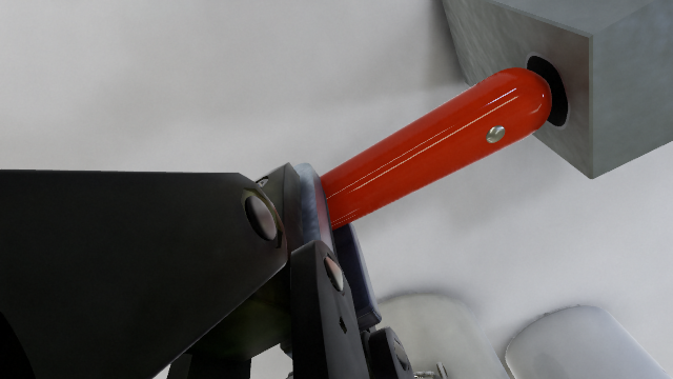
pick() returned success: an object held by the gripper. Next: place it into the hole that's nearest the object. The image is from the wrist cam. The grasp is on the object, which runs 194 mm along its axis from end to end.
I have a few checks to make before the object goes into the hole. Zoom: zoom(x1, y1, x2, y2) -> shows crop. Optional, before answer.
zoom(290, 0, 650, 360)
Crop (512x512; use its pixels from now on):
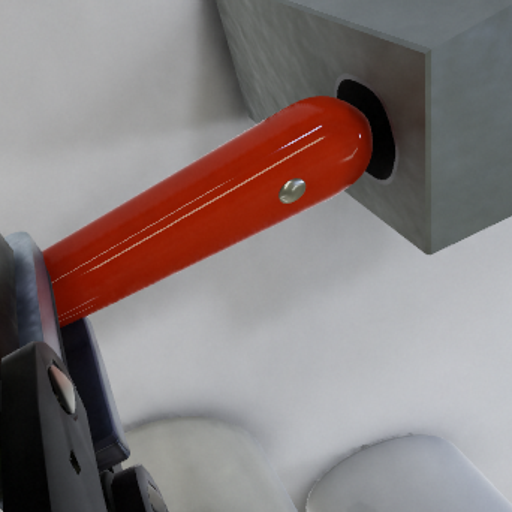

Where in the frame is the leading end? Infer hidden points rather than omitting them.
(363, 125)

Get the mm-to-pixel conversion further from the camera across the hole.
2.9

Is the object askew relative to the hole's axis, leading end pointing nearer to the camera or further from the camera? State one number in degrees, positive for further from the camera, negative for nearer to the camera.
-0.4

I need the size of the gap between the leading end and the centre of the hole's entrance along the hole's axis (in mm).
1 mm

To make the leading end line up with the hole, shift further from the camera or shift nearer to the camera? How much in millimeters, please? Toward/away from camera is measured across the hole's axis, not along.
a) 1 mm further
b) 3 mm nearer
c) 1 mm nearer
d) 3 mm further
d

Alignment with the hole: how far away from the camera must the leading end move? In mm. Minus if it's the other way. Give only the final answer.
3

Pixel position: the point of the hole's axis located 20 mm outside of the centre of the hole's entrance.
(258, 188)

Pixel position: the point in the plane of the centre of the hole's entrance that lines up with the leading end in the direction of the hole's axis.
(369, 122)

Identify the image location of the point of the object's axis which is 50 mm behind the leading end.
(104, 260)

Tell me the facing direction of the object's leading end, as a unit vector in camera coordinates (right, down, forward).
[0.87, -0.46, -0.18]

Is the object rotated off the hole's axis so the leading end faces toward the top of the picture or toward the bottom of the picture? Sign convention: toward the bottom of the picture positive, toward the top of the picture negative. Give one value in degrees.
1.0

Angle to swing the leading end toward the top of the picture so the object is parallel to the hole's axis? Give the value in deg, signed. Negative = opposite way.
1.0

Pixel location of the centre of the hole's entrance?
(364, 131)

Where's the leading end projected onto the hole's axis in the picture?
(358, 134)
